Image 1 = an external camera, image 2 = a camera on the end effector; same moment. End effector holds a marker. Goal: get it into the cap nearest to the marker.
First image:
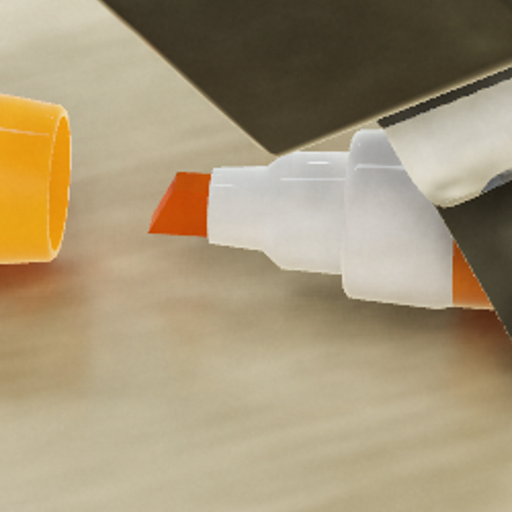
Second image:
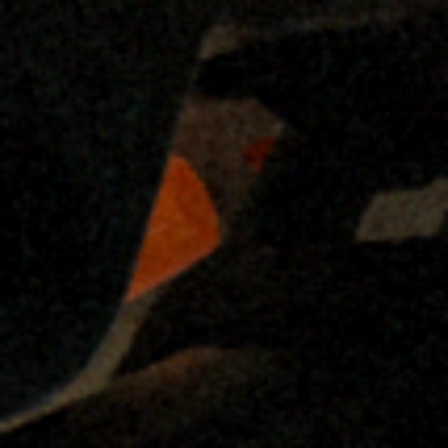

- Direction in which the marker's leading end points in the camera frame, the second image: [-0.89, 0.42, 0.19]
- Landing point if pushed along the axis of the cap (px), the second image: (192, 189)
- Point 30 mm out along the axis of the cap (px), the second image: (386, 111)
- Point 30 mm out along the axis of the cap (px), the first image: (372, 205)

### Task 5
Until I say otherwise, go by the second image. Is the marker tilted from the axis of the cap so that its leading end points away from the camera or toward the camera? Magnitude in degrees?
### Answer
Away, 1°
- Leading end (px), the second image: (246, 164)

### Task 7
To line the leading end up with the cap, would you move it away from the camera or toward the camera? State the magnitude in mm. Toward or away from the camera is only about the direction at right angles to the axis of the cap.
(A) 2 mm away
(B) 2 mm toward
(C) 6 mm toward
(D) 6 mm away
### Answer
B
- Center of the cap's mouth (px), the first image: (58, 183)
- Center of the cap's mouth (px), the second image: (193, 201)
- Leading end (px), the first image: (150, 210)
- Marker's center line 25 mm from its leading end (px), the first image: (411, 226)
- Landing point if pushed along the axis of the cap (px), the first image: (60, 204)
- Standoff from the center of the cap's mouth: 9 mm
